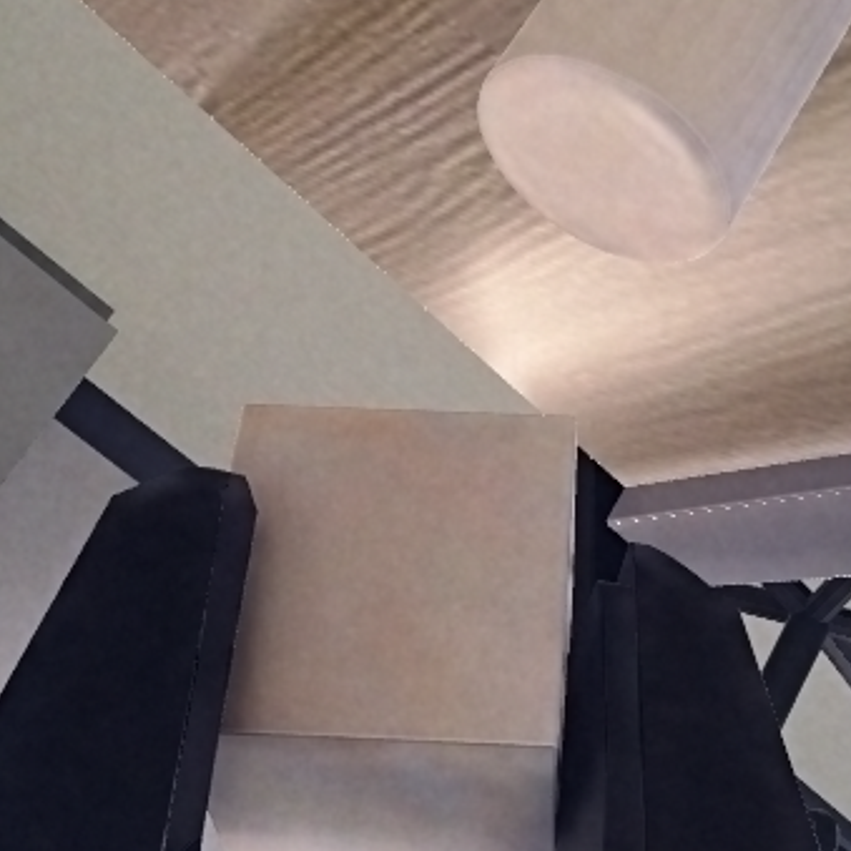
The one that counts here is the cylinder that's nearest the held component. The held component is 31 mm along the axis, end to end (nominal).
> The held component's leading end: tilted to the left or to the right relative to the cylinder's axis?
Left
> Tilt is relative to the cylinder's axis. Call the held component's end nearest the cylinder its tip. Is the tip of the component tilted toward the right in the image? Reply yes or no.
no
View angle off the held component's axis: 56°
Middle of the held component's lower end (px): [419, 506]
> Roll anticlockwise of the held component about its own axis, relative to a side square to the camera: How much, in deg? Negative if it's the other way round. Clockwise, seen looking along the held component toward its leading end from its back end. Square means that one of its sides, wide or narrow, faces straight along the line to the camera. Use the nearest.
8
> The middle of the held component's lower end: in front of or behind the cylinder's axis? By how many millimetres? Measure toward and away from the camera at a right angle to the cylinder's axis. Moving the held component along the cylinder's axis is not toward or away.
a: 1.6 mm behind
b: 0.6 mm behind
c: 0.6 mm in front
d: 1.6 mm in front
d
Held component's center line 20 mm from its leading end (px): [395, 697]
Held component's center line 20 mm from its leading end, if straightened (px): [304, 686]
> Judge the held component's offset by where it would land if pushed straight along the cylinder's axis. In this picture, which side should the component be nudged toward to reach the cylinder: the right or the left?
It should be nudged toward the left.
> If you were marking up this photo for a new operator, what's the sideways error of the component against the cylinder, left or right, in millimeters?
Right, 3.0 mm
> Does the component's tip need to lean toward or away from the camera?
It needs to lean toward the camera.
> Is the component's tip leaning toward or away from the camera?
It's leaning away from the camera.
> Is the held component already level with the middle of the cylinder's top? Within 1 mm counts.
No
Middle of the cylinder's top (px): [598, 168]
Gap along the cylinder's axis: 42.6 mm
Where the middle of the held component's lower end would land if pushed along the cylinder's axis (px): [628, 177]
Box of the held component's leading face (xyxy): [240, 400, 577, 596]
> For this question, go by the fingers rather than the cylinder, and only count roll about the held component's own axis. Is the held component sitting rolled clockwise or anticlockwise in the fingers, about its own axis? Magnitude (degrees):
13° anticlockwise
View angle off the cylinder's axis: 56°
